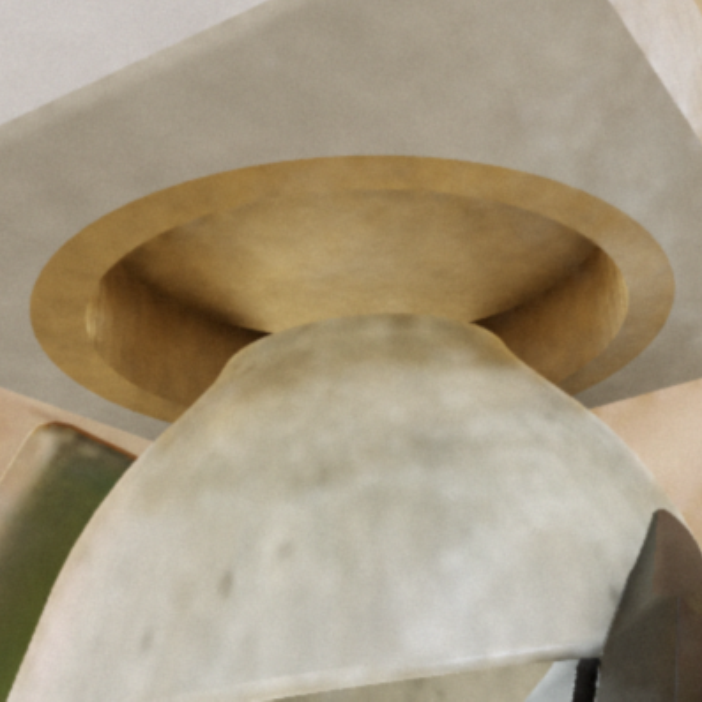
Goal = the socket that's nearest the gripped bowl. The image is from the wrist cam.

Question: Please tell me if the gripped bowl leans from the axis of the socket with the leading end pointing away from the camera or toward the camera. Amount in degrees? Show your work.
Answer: Leading end at [368, 370]
50 mm back along its center line: [391, 668]
If it were straight, that would be at [379, 667]
The difference has a component of 2.9 px away from the camera
At about 1.08 px/mm, that's 2.9 / 1.08 = 2.7 mm
Its tail end leans asin(2.7 / 50) = 3° that way, so its leading end points toward the camera
Answer: 3° toward
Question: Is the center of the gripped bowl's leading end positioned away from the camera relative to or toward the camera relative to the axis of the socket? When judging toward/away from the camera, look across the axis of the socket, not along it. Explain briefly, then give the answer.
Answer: Leading end at [368, 370], socket at [368, 333]
Gap along the axis ≈ 1.7 mm
Pushed straight in, it lands at [367, 361]
Its miss has a component of 28.3 px away from the camera
Scale that way ≈ 2.46 px/mm
Offset = 28.3 / 2.46 = 11.5 mm
Answer: Away
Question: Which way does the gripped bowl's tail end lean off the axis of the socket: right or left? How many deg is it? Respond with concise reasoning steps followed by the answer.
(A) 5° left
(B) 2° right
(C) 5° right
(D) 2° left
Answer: Leading end at [368, 370]
50 mm back along its center line: [391, 668]
If it were straight, that would be at [379, 667]
The difference has a component of 11.8 px right
At about 6.52 px/mm, that's 11.8 / 6.52 = 1.8 mm
Its tail end leans asin(1.8 / 50) = 2° that way, so its leading end points left
Answer: B
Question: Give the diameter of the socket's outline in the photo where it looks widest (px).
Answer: 542
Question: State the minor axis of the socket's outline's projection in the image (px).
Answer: 238
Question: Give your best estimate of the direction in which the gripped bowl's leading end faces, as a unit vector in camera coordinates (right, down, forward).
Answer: [-0.14, -0.90, 0.41]
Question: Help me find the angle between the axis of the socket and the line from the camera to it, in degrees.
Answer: 64
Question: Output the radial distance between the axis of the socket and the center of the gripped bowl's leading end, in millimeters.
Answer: 11.5
